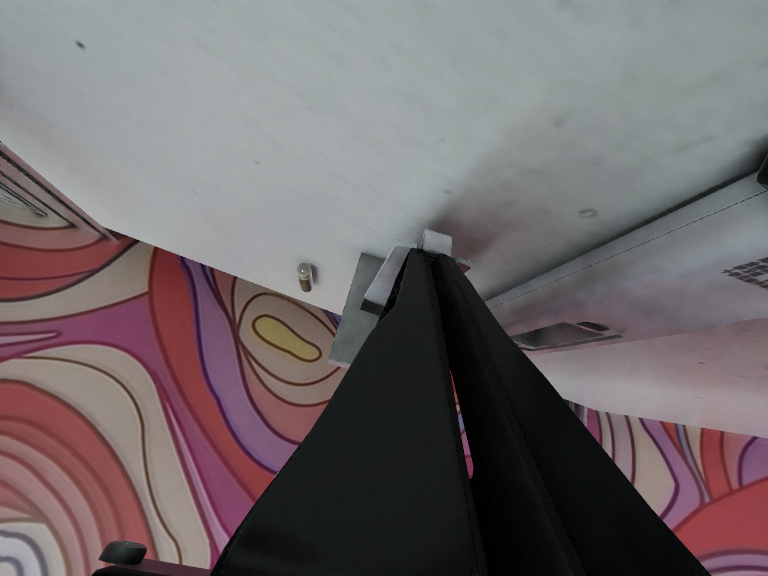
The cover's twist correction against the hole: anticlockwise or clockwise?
The twist correction is clockwise.
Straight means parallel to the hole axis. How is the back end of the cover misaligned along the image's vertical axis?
Tilted up
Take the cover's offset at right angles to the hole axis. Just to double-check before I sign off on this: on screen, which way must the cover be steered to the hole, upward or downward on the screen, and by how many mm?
Downward, 1 mm
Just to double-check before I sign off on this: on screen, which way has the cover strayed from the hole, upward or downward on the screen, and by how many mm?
Upward, 1 mm
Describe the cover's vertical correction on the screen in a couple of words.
Move it down
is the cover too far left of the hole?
yes
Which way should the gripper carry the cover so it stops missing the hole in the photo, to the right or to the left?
It should carry it to the right.
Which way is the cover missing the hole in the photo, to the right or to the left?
It's missing it to the left.
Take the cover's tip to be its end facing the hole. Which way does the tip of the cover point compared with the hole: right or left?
Left
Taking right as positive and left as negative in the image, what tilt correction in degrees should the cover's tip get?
3°
